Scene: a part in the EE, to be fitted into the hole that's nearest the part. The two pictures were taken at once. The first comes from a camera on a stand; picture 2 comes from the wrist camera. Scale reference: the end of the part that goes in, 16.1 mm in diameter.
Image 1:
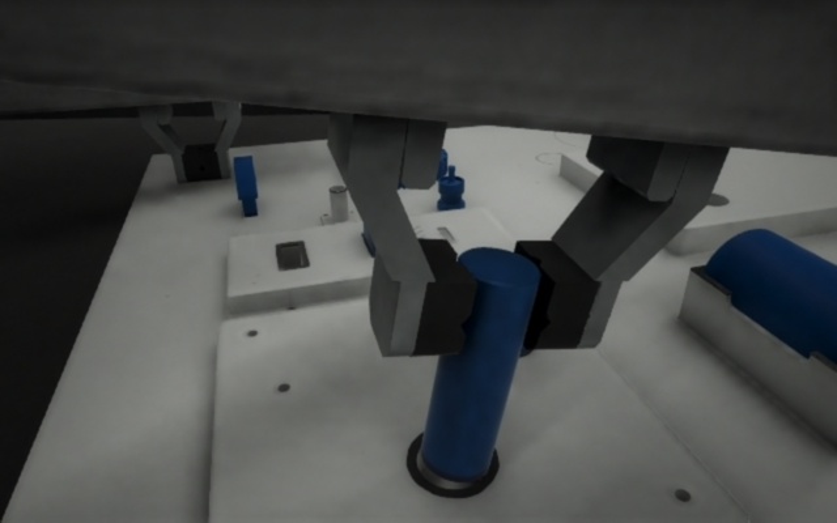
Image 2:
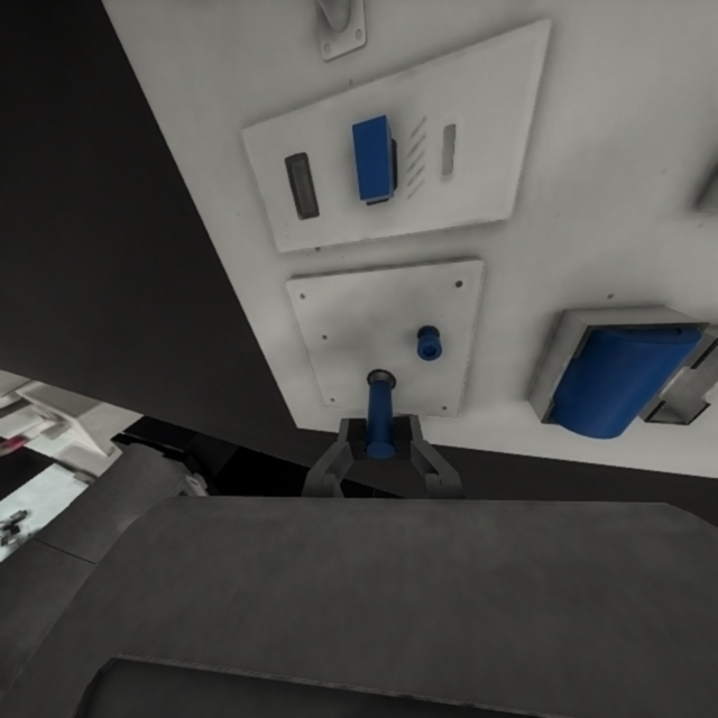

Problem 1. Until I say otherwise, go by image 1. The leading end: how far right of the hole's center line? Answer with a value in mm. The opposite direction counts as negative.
+0.5
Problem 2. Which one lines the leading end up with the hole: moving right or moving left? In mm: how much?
Left, 0.5 mm
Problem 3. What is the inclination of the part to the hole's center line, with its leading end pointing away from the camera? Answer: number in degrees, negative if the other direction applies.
-3
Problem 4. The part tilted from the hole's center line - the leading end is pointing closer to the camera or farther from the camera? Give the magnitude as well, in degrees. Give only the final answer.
Closer, 3°
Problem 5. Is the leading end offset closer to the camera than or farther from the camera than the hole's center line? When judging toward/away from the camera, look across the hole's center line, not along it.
Closer
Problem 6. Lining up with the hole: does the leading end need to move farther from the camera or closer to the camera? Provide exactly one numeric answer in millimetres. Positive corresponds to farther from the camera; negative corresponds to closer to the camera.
+3.1
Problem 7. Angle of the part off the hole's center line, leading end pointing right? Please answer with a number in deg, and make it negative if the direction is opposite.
-9
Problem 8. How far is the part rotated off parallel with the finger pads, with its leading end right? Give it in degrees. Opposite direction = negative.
0
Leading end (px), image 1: (454, 456)
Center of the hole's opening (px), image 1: (452, 459)
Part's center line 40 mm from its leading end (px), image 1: (488, 307)
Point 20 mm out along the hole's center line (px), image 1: (454, 394)
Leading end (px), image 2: (380, 388)
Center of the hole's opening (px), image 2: (381, 381)
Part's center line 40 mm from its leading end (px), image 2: (380, 434)
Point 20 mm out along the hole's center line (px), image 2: (377, 400)
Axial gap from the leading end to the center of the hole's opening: 4.3 mm
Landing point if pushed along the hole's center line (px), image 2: (381, 384)
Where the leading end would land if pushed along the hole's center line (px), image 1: (454, 470)
